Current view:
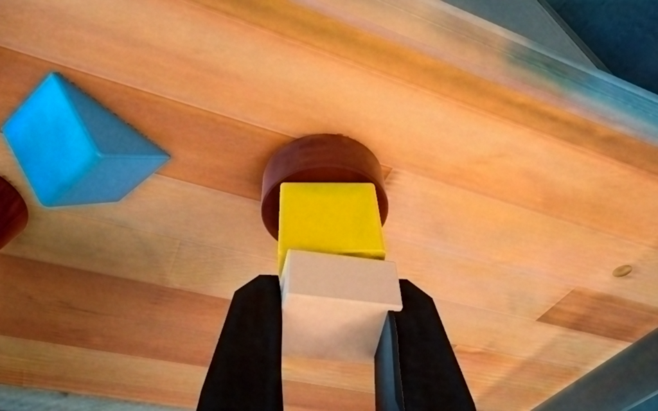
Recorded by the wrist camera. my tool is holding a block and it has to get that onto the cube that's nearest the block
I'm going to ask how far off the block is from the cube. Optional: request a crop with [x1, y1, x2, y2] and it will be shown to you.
[220, 190, 430, 400]
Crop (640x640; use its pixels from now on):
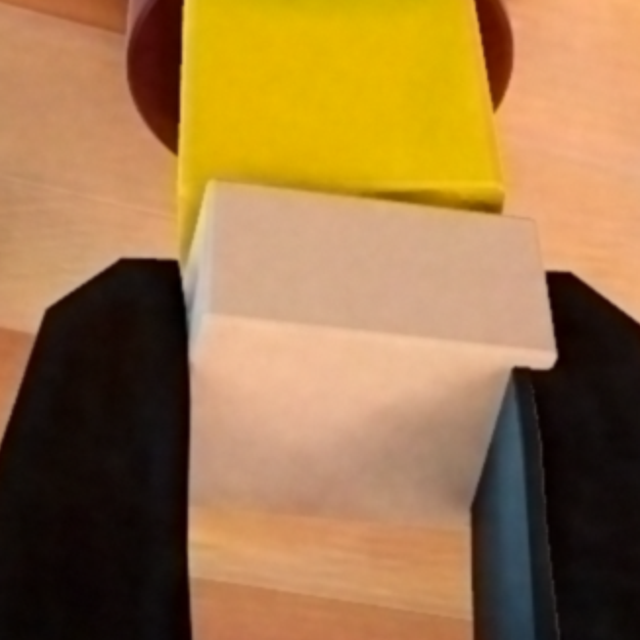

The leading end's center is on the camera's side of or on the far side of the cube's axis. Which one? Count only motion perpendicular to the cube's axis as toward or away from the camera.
Camera's side

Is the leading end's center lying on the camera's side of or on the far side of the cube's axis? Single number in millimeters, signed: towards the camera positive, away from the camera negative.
1.9

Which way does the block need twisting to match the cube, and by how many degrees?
Counterclockwise, 10°

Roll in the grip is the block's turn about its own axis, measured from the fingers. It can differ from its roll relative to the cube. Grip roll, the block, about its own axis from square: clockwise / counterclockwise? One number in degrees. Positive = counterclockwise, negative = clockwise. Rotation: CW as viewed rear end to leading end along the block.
-8
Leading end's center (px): (339, 295)
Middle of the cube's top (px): (335, 292)
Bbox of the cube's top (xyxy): [175, 189, 511, 384]
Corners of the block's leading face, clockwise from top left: (208, 174), (539, 216), (449, 398), (159, 367)
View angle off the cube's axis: 53°
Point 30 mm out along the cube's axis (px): (355, 606)
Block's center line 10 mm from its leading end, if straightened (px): (345, 391)
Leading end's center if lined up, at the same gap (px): (336, 308)
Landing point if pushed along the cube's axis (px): (338, 280)
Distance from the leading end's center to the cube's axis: 1.9 mm
